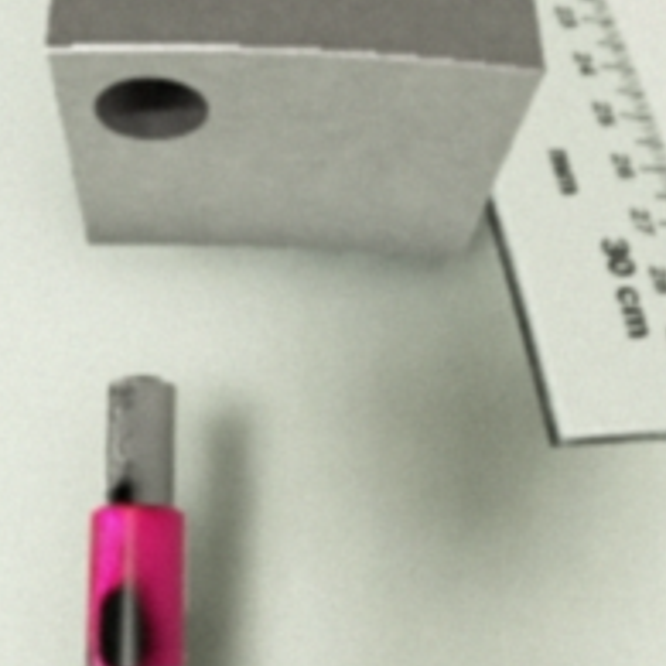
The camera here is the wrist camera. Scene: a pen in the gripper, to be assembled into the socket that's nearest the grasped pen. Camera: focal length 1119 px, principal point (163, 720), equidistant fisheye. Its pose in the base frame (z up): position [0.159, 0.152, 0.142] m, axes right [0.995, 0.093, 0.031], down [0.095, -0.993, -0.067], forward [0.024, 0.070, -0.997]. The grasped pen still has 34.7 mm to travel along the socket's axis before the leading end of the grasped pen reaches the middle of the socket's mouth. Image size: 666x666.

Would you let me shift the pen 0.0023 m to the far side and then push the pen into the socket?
No. Tilt the pen's back end 8 degrees to the near side, pivoting on its leading end. Then make that move, and slide it straight in.
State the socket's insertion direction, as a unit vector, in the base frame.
[-0.06, 1.00, 0.00]
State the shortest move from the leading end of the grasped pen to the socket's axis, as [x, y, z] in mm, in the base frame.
[-0.3, 0.0, -2.3]
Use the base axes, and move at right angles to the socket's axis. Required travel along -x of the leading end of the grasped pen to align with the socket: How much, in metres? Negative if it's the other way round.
+0.0003
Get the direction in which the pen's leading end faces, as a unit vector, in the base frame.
[-0.07, 0.99, 0.14]
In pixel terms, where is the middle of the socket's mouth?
(151, 109)
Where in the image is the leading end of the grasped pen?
(141, 381)
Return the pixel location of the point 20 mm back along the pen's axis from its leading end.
(137, 580)
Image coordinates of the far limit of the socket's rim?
(149, 140)
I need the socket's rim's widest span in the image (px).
116 px
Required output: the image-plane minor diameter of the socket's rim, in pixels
63 px
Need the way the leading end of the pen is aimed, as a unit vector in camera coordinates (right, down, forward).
[0.02, -1.00, -0.07]
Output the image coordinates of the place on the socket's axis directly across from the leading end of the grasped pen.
(138, 389)
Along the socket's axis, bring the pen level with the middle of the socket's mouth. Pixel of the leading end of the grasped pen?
(154, 98)
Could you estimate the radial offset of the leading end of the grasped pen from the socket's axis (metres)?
0.0023 m
